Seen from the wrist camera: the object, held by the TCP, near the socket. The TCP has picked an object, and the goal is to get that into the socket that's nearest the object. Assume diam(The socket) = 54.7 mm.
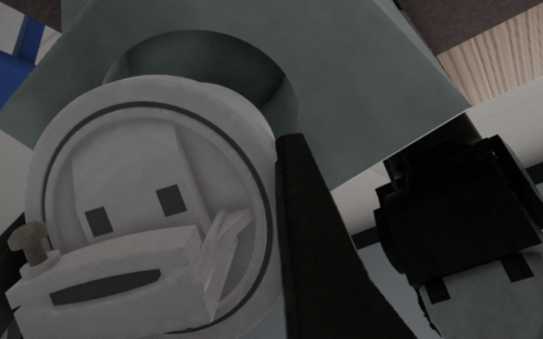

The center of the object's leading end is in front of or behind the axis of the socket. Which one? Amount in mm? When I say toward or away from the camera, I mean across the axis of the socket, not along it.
behind, 3.3 mm
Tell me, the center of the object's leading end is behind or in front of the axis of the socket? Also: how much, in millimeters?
behind, 3.3 mm
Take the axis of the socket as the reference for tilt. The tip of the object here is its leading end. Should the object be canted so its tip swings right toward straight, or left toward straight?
Left
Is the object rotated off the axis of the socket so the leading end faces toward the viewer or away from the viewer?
away
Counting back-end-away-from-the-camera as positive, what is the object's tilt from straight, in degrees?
-23 degrees
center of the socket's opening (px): (197,121)
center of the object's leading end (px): (201,158)
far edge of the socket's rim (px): (187,191)
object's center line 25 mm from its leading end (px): (172,193)
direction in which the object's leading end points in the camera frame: [0.24, -0.13, 0.96]
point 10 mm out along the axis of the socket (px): (193,144)
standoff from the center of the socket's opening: 10.9 mm
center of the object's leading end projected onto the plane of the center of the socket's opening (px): (204,131)
